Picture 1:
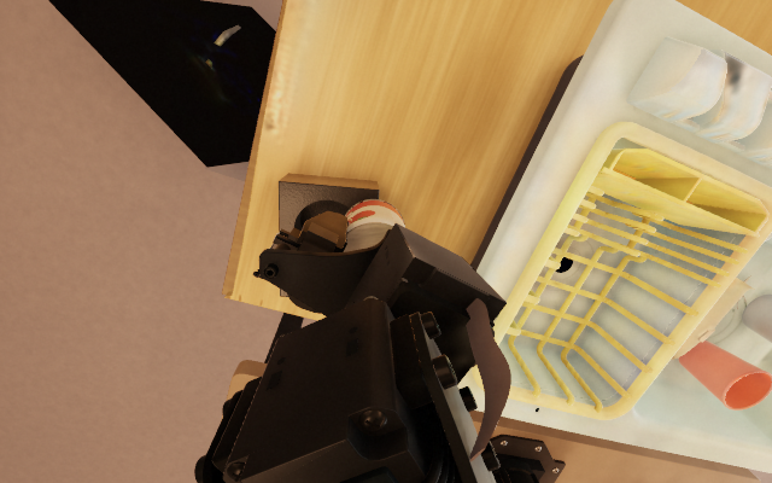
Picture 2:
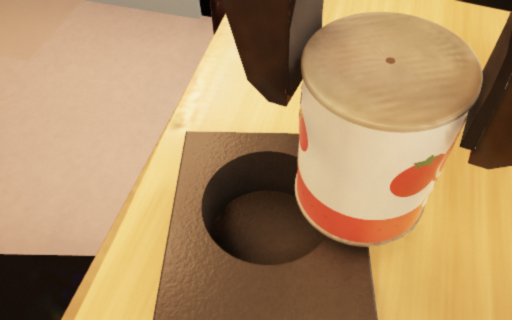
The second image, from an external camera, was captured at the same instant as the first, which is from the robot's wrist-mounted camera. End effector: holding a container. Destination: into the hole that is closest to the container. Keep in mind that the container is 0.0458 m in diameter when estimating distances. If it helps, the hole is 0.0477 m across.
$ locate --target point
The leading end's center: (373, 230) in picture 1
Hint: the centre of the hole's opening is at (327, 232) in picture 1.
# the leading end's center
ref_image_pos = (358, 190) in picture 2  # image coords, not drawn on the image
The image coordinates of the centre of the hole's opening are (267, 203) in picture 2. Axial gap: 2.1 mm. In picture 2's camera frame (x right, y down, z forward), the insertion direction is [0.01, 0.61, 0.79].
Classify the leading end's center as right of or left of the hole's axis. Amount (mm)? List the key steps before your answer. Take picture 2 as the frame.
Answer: Leading end at (358, 190), hole at (267, 203)
Gap along the axis ≈ 2.1 mm
Pushed straight in, it lands at (357, 193)
Its miss has a component of 87.1 px right
Scale that way ≈ 2.79 px/mm
Offset = 87.1 / 2.79 = 31.2 mm
Final answer: 31.2 mm right
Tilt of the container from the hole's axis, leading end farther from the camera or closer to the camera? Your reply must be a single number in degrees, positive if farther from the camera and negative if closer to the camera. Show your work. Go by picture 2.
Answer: If it were straight, the container would be seen about 36° from end-on
It's seen about 36° from end-on
Its tail end leans 36 - 36 = 0°
Final answer: 0
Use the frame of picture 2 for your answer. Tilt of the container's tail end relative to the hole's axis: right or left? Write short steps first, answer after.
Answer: Leading end at (358, 190)
50 mm back along its center line: (384, 86)
If it were straight, that would be at (389, 87)
The difference has a component of 5.1 px left
At about 3.77 px/mm, that's 5.1 / 3.77 = 1.4 mm
Its tail end leans asin(1.4 / 50) = 2° that way, so its leading end points right
Final answer: Left
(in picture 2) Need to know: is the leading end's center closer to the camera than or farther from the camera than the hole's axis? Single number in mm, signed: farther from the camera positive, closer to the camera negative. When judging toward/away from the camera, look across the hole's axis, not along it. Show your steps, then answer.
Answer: Picture 2: leading end at (358, 190), hole at (267, 203)
Picture 1: leading end at (373, 230), hole at (327, 232)
Let g be the gap along the axis, d the offset away from picture 2's camera, and s the offset to the right in picture 2
s ≈ 31.2 mm
In picture 2 it looks 5.1 mm out along the axis: 0.53 g + 0.83 d - 0.15 s = 5.1
In picture 1 it looks -10.2 mm out along the axis: 0.35 g - 0.94 d - 0.03 s = -10.2
Solving: g = 1.9 mm, d = 10.6 mm
Final answer: 10.6
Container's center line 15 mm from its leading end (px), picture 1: (373, 237)
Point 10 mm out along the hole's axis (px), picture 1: (326, 237)
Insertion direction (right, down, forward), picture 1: [-0.08, -0.36, 0.93]
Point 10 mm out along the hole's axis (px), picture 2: (268, 187)
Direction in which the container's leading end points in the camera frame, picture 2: [0.04, 0.62, 0.78]
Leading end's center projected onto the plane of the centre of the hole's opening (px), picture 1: (373, 229)
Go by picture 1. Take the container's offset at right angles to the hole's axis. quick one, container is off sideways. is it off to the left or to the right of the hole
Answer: to the right
